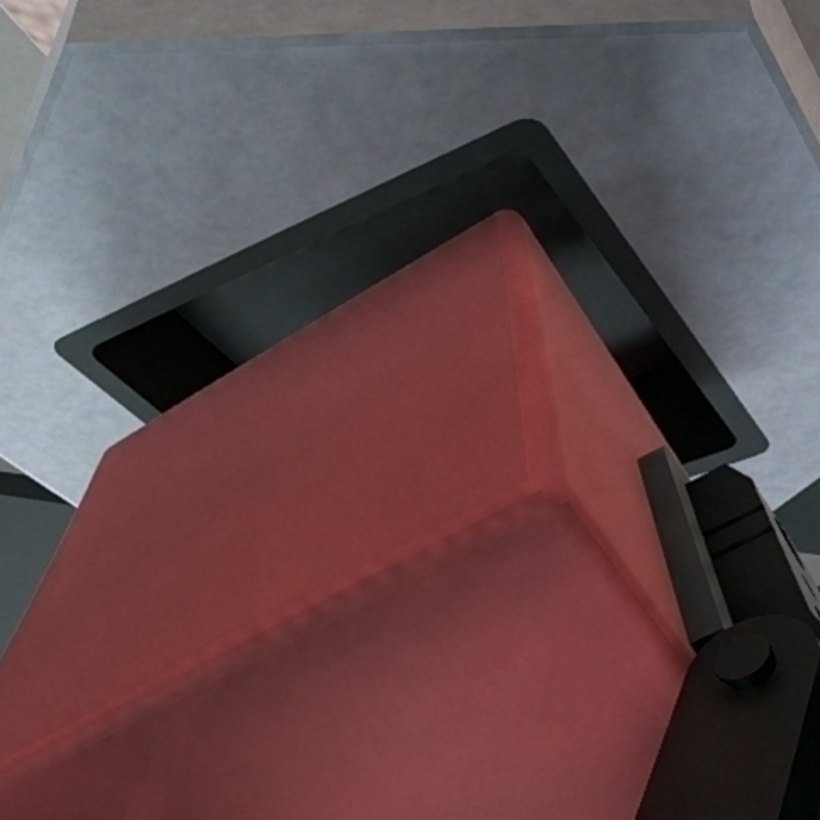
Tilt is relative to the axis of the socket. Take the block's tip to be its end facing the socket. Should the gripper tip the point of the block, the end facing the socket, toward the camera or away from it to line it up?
Toward the camera
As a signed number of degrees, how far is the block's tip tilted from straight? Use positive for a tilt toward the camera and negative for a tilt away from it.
-25°
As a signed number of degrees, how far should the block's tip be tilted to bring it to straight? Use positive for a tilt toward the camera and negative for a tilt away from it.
+25°
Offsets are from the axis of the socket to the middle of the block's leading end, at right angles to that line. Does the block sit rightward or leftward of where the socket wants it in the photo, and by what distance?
Rightward, 0.8 mm
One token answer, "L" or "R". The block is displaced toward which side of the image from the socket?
R
